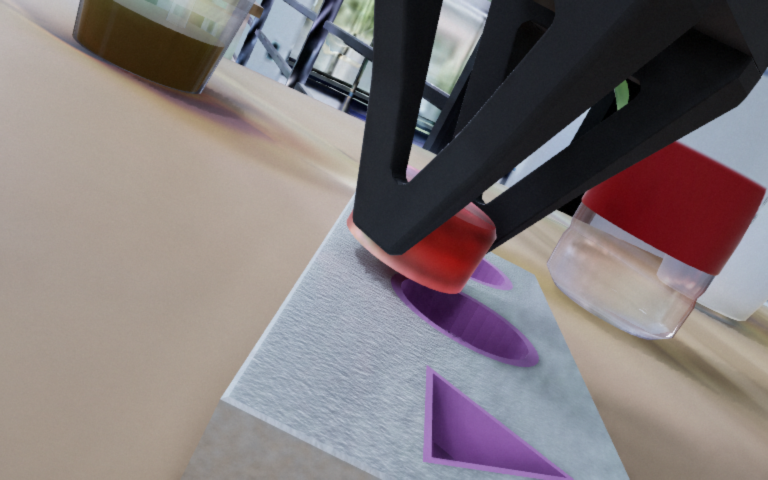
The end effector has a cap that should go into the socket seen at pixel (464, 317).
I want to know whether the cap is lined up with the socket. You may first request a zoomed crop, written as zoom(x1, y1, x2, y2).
zoom(250, 100, 630, 480)
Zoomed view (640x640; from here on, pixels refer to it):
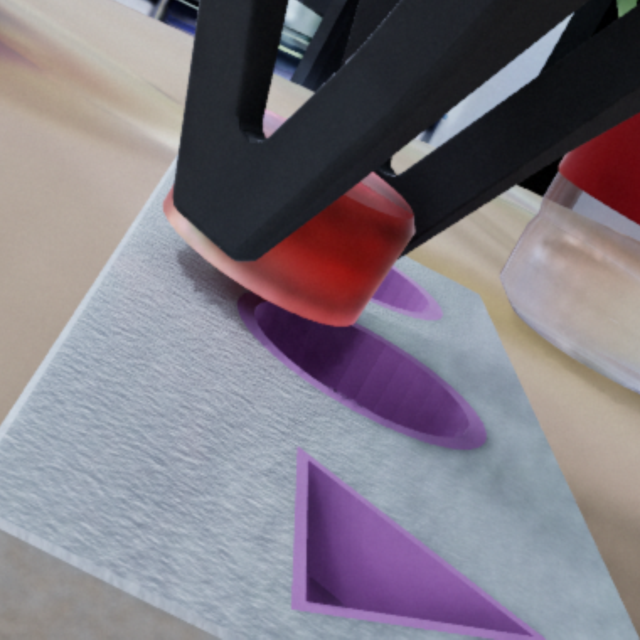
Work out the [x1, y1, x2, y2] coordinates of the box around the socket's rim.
[255, 301, 469, 436]
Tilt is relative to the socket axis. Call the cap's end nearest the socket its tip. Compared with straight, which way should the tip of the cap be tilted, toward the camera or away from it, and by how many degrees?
Toward the camera, 2°
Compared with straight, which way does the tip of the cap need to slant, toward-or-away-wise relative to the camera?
Toward the camera
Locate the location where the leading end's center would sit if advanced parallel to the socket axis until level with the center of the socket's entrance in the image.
(246, 286)
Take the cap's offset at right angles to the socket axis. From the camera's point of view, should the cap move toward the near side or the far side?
Toward the near side.
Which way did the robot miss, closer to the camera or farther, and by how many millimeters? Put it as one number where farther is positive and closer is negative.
+6.4 mm
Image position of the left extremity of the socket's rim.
(256, 306)
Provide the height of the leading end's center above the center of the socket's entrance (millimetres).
4.8
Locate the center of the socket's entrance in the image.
(361, 365)
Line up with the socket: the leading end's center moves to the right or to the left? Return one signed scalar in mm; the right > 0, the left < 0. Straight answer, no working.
+19.8
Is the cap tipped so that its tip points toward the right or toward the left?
Its tip points toward the left.
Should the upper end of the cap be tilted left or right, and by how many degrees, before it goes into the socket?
Left, 4 degrees
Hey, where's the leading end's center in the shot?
(261, 258)
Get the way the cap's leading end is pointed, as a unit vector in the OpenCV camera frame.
[-0.51, 0.82, 0.28]
